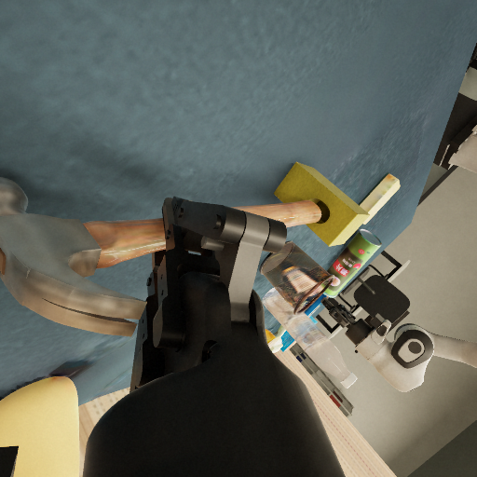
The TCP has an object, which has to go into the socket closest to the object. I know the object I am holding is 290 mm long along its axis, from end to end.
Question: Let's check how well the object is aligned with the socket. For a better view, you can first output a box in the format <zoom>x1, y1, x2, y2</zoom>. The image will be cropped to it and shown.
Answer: <zoom>240, 160, 340, 260</zoom>
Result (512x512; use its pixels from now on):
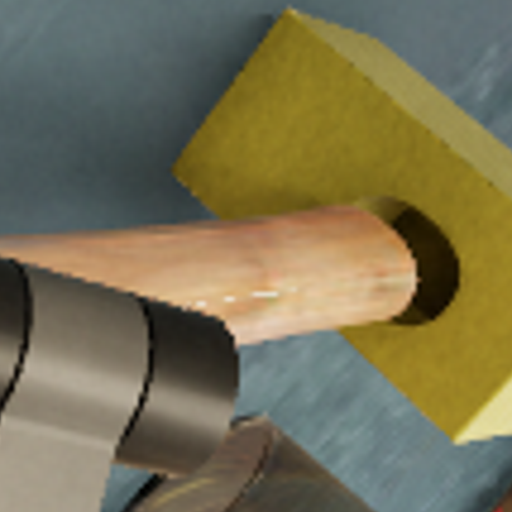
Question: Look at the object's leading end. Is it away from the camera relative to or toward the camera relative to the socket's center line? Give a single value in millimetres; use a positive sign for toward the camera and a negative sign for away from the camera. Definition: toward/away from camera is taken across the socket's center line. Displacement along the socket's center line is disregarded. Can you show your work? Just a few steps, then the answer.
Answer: Leading end at (361, 261), socket at (392, 260)
Gap along the axis ≈ 7.1 mm
Pushed straight in, it lands at (374, 262)
Its miss has a component of 17.7 px away from the camera
Scale that way ≈ 4.23 px/mm
Offset = 17.7 / 4.23 = 4.2 mm
Answer: -4.2
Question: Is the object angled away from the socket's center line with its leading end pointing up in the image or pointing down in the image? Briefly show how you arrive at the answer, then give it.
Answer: Leading end at (361, 261)
50 mm back along its center line: (250, 279)
If it were straight, that would be at (254, 254)
The difference has a component of 24.8 px down in the image
At about 5.13 px/mm, that's 24.8 / 5.13 = 4.8 mm
Its back end leans asin(4.8 / 50) = 6° that way, so its leading end points up in the image
Answer: Up
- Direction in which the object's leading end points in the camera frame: [0.62, -0.14, 0.77]
